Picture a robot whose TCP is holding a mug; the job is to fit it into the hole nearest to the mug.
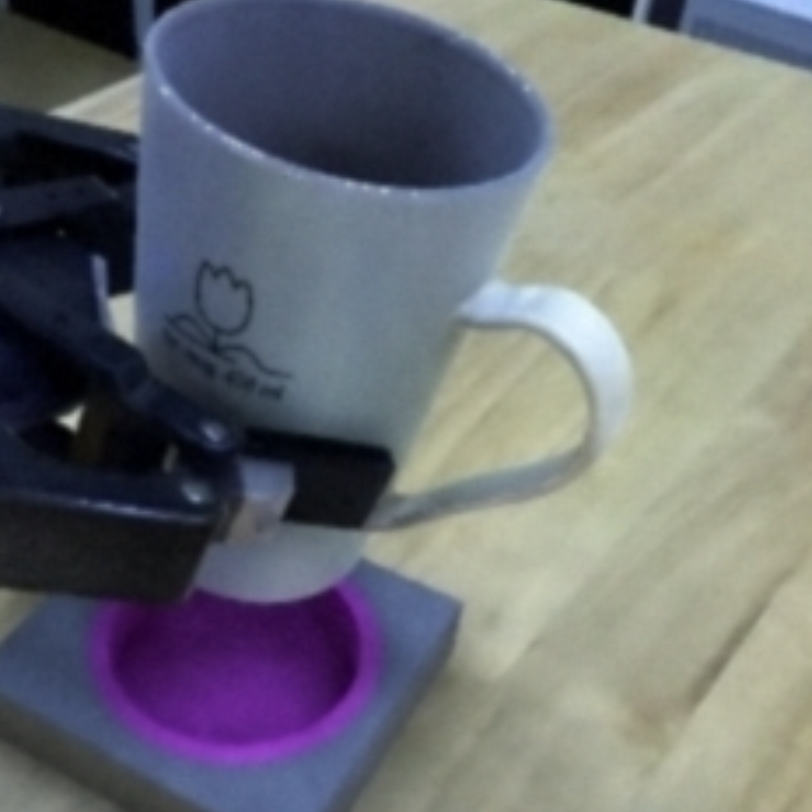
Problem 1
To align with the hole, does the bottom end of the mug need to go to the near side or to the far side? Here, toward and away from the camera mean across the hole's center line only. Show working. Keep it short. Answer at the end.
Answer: Lower end at (249, 514), hole at (235, 639)
Gap along the axis ≈ 22.3 mm
Pushed straight in, it lands at (248, 568)
Its miss has a component of 72.0 px to the far side
Scale that way ≈ 2.54 px/mm
Offset = 72.0 / 2.54 = 28.3 mm
Answer: near side
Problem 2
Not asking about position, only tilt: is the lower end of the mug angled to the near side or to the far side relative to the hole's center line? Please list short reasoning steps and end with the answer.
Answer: If it were straight, the mug would be seen about 47° from end-on
It's seen about 45° from end-on
Its tail end leans 47 - 45 = 2° to the near side, so its lower end points to the far side
Answer: far side
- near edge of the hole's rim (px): (232, 745)
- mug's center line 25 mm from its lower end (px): (264, 450)
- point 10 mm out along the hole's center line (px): (235, 616)
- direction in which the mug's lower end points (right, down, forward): [-0.17, 0.65, 0.74]
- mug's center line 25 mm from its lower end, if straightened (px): (250, 446)
